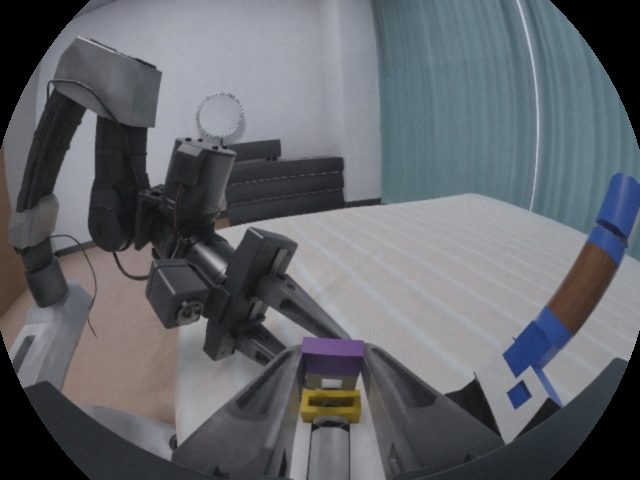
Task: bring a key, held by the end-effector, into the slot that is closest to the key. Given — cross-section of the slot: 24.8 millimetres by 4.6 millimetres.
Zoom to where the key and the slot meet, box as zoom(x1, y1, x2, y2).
zoom(280, 300, 410, 430)
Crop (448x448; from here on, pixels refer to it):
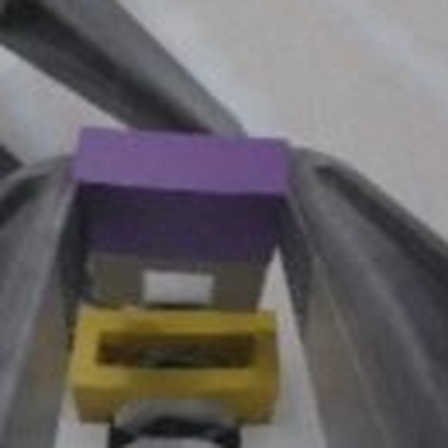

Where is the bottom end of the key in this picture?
(177, 305)

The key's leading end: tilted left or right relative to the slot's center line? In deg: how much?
left, 0.6°

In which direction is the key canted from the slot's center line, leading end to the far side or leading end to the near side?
far side

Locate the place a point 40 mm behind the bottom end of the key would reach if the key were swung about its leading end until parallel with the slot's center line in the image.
(177, 141)

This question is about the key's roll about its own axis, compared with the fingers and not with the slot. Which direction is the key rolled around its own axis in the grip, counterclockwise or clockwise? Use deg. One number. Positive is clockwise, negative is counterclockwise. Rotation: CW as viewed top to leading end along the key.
6.4

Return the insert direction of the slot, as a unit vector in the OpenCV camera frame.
[0.03, 0.92, 0.39]

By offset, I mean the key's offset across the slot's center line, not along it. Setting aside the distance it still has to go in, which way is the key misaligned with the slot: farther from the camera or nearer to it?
Farther

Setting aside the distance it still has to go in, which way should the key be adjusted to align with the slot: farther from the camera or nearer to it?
Nearer

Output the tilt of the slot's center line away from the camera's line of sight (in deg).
26.4°

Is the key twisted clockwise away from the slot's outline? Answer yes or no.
Yes

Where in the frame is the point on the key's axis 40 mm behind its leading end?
(181, 172)

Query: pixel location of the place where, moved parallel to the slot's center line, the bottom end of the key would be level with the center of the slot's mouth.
(177, 328)

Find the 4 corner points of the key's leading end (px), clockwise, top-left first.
(105, 291), (251, 302), (251, 317), (102, 306)

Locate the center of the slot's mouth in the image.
(176, 350)

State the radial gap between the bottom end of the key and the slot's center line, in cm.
0.43 cm
